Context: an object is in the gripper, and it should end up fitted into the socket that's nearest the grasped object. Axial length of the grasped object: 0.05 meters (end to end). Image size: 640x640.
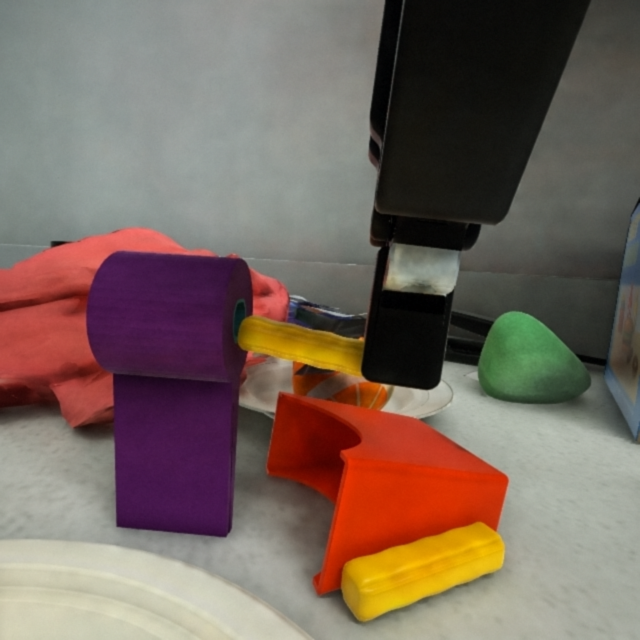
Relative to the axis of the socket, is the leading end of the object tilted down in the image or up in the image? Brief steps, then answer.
Leading end at (242, 330)
30 mm back along its center line: (335, 352)
If it were straight, that would be at (337, 337)
The difference has a component of 15.1 px down in the image
At about 3.24 px/mm, that's 15.1 / 3.24 = 4.7 mm
Its tail end leans asin(4.7 / 30) = 9° that way, so its leading end points up in the image
Final answer: up

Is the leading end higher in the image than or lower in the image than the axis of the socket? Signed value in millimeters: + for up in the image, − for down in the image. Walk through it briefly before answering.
Leading end at (242, 330), socket at (239, 320)
Gap along the axis ≈ 1.5 mm
Pushed straight in, it lands at (237, 329)
Its miss has a component of 9.6 px down in the image
Scale that way ≈ 3.16 px/mm
Offset = 9.6 / 3.16 = 3.0 mm
Final answer: -3.0
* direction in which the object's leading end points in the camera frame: [-0.97, -0.23, 0.08]
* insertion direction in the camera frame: [-1.00, -0.07, 0.04]
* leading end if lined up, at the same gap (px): (244, 320)
